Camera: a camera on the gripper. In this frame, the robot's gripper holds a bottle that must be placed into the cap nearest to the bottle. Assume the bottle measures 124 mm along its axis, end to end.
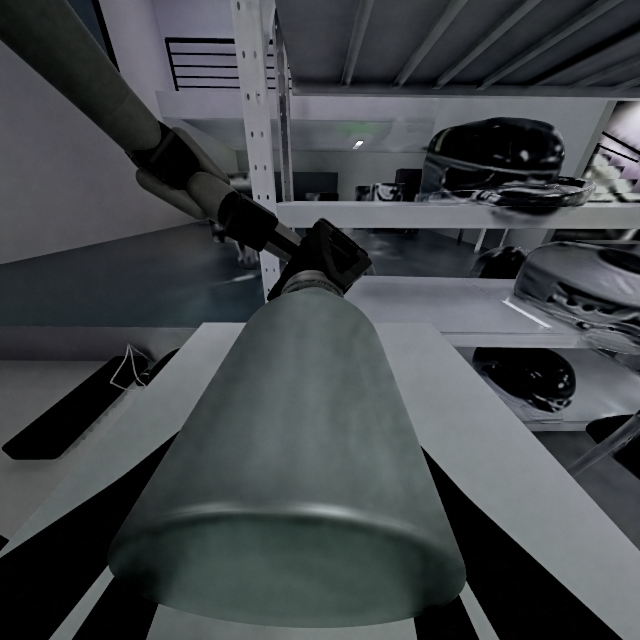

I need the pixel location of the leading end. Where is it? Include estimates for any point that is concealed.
[314, 315]

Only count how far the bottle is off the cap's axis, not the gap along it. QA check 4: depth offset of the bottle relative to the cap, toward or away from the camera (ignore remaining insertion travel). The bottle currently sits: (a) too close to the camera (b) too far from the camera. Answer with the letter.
a

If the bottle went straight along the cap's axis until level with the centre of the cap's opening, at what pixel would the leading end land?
[314, 312]

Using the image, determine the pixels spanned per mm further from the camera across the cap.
1.2

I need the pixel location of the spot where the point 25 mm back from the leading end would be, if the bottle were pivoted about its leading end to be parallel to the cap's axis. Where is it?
[312, 335]

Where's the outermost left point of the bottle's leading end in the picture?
[283, 312]

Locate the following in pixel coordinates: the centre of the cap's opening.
[310, 315]
